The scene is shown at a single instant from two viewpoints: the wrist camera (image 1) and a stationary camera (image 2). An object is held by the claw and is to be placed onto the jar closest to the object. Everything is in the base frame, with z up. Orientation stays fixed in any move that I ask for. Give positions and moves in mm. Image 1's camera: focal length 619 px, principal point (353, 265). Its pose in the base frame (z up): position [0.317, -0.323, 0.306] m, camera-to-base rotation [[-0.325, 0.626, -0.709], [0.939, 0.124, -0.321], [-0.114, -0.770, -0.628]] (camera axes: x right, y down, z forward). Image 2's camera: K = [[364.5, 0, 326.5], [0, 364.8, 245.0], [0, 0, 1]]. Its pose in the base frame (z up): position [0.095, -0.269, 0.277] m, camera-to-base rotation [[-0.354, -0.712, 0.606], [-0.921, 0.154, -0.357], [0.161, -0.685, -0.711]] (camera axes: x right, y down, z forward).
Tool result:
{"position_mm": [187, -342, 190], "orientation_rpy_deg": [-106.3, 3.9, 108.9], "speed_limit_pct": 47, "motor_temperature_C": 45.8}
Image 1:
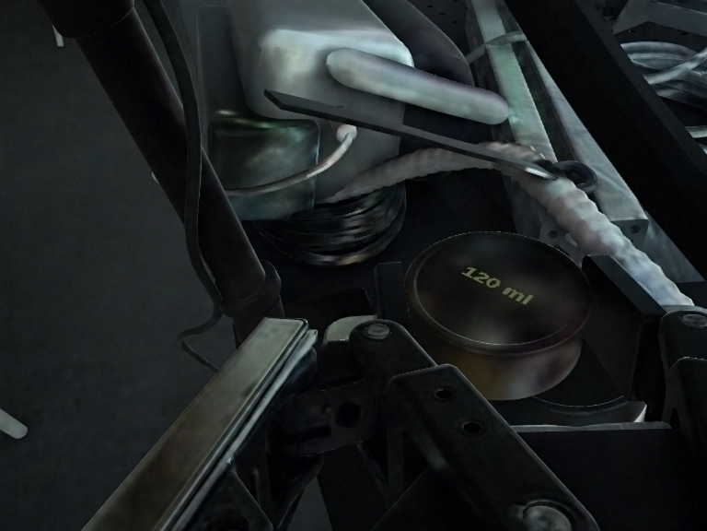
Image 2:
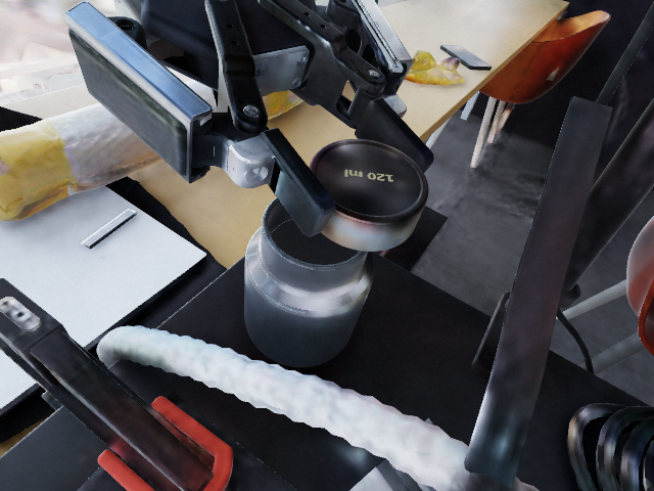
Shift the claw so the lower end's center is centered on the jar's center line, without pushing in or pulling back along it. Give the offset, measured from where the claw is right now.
[-3, 20, 0]
